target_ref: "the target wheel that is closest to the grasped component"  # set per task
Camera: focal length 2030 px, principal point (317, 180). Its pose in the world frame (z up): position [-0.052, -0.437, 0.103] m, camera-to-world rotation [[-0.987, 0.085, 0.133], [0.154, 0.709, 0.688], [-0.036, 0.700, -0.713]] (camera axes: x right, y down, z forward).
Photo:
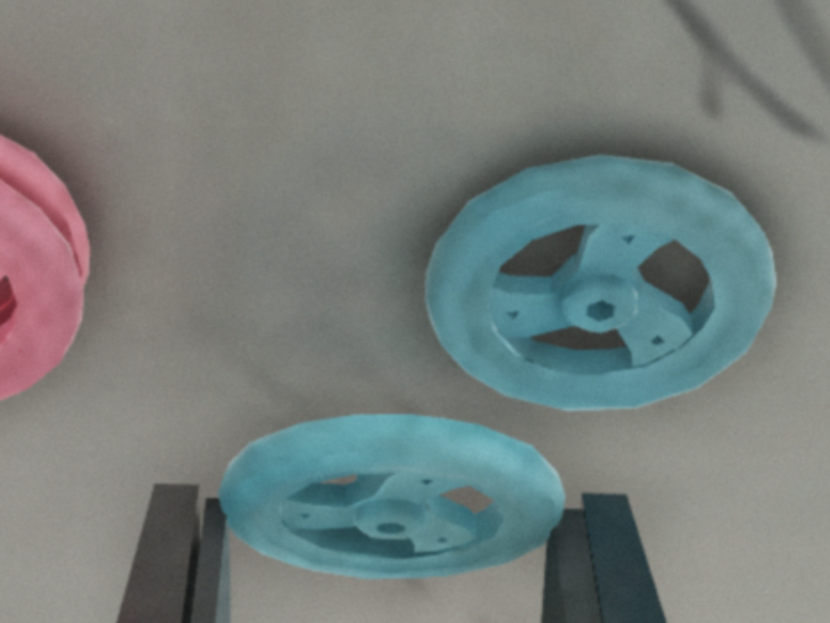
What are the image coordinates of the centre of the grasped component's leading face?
(391, 475)
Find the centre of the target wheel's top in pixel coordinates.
(599, 310)
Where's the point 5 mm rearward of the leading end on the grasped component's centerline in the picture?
(391, 528)
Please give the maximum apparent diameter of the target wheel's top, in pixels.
342
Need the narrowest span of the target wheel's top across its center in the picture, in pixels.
226
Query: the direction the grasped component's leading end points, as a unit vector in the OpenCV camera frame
[0.03, -0.85, 0.52]
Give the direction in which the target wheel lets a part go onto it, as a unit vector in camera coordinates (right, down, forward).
[0.04, -0.70, 0.71]
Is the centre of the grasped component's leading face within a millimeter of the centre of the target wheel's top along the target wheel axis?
no
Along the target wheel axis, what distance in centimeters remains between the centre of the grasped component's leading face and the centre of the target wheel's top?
0.79 cm
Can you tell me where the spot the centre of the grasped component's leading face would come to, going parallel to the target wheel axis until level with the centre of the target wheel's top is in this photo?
(392, 407)
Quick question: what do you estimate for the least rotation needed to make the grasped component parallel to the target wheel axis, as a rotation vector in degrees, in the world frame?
[14, -2, 0]
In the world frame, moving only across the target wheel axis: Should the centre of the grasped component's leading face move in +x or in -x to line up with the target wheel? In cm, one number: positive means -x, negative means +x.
+1.97
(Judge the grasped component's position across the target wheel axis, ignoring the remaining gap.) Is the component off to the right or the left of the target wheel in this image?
The left
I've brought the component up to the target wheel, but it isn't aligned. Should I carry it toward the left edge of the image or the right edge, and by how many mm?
The right edge, 18.8 mm
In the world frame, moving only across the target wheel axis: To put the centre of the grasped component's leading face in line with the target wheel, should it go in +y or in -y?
-y
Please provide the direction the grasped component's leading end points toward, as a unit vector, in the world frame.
[-0.03, -0.24, -0.97]
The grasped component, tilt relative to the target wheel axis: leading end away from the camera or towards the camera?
towards
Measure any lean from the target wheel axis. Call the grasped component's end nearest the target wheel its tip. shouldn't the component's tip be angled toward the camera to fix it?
no
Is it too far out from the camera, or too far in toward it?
Too far out from the camera, 12.5 mm.
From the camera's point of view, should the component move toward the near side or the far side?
Toward the near side.
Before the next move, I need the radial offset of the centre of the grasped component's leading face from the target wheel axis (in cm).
2.26
